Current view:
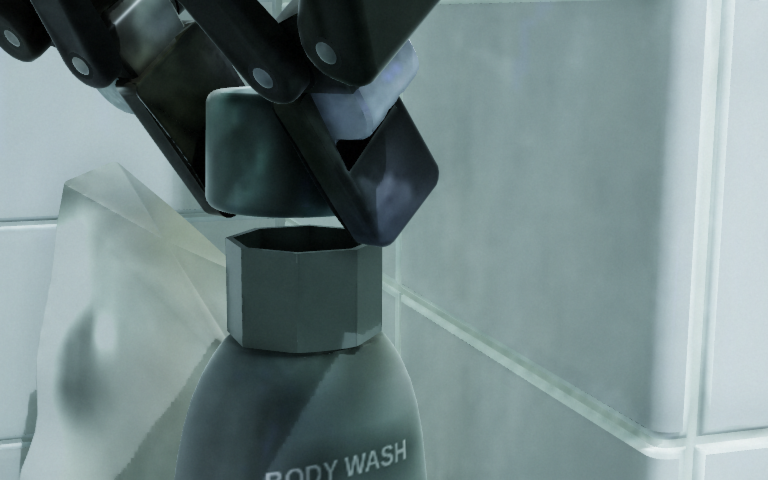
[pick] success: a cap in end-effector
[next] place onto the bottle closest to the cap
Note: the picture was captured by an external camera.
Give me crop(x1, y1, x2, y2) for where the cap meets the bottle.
crop(100, 100, 390, 390)
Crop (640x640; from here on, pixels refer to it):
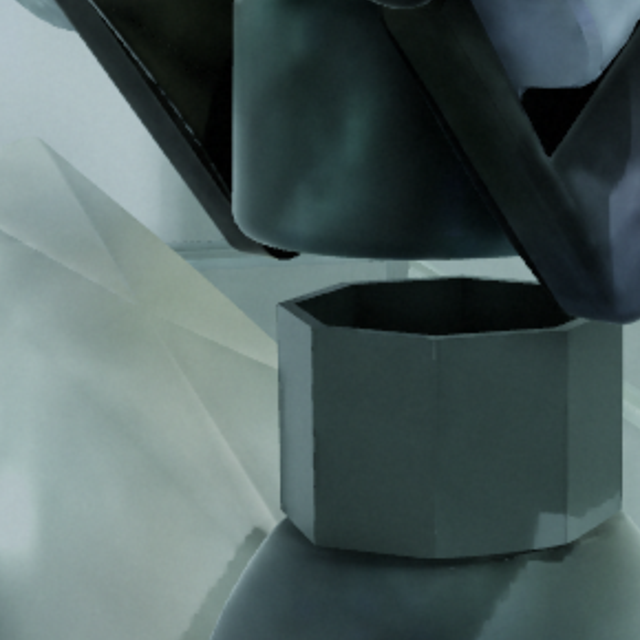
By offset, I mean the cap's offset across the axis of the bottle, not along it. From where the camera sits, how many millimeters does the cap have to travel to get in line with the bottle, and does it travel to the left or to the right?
1.1 mm, to the right
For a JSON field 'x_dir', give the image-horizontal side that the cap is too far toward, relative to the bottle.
left
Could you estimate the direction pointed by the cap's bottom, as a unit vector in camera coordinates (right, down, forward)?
[-0.02, 0.99, 0.17]
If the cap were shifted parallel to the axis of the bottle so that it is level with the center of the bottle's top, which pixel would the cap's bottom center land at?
(436, 306)
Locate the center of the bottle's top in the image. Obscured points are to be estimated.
(448, 303)
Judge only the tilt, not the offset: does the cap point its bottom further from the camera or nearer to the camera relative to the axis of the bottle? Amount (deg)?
1 deg nearer
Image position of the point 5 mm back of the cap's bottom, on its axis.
(436, 180)
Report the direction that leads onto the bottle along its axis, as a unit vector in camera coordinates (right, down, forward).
[-0.01, 0.98, 0.18]
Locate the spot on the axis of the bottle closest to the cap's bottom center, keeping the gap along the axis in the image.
(447, 233)
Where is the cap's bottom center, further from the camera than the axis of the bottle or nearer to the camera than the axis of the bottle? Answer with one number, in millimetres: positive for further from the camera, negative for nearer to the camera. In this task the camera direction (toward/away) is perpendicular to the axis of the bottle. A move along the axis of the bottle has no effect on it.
-1.1
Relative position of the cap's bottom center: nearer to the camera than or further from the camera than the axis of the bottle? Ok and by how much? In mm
1.1 mm nearer
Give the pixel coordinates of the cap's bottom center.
(436, 235)
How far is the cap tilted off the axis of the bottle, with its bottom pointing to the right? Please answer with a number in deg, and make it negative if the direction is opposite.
-1
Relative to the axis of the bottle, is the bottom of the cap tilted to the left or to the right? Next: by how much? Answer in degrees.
1 deg left
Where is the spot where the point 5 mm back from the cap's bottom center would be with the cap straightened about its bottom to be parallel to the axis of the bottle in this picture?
(435, 180)
